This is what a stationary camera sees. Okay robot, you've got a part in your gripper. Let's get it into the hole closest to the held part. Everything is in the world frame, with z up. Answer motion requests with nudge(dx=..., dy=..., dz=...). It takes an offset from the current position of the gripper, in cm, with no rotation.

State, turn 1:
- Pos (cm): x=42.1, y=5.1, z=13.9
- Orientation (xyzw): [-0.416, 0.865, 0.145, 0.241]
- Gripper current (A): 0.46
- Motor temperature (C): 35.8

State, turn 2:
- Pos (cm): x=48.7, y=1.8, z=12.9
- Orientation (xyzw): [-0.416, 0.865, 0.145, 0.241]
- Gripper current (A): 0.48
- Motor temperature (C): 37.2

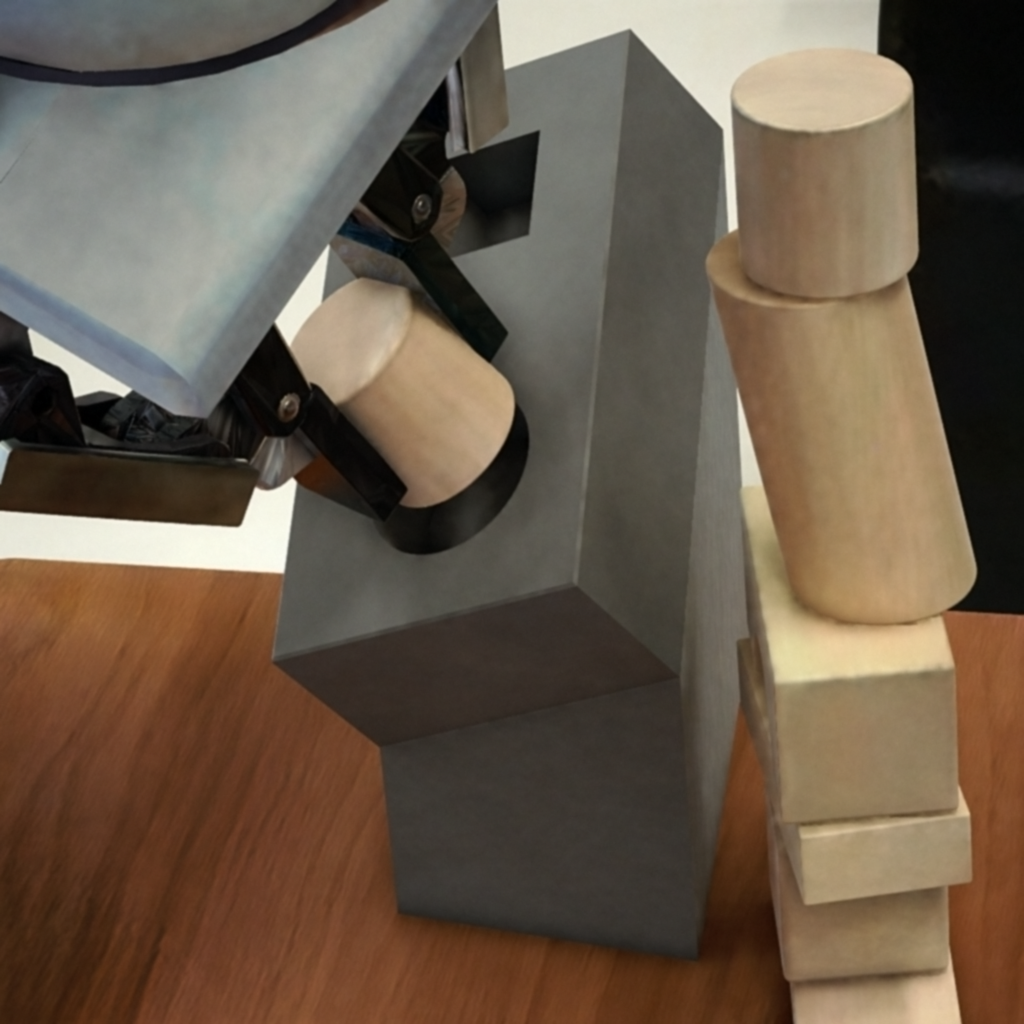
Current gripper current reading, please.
0.48 A
